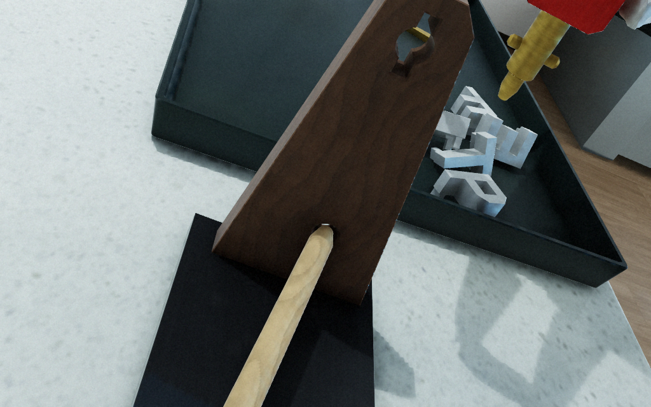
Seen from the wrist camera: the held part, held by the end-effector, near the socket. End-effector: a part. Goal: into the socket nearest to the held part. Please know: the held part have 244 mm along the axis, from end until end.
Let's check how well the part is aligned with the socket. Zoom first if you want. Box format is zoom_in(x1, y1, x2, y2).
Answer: zoom_in(280, 180, 380, 280)
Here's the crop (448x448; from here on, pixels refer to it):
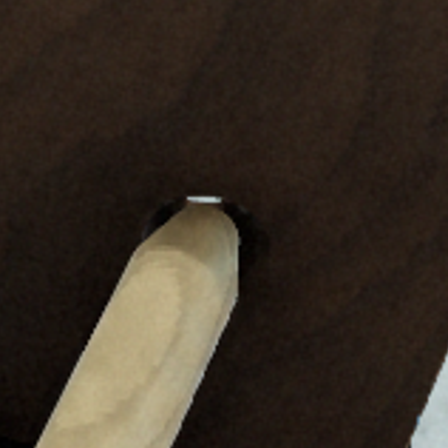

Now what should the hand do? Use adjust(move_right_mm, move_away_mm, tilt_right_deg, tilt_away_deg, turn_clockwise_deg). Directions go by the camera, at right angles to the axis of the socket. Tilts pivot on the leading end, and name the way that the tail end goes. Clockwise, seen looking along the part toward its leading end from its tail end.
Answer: adjust(-0.2, 3.1, 13, 3, 0)

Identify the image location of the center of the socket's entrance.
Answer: (201, 249)

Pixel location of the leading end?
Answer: (205, 233)

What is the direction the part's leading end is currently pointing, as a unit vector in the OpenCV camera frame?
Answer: [0.27, -0.52, 0.81]

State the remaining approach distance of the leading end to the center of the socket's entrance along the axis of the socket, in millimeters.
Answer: 2.0 mm

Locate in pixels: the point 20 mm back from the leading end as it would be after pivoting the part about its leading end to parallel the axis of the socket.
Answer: (193, 422)

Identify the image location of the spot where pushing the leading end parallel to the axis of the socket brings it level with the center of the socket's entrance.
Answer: (206, 216)

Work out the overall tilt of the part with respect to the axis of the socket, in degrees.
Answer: 14°
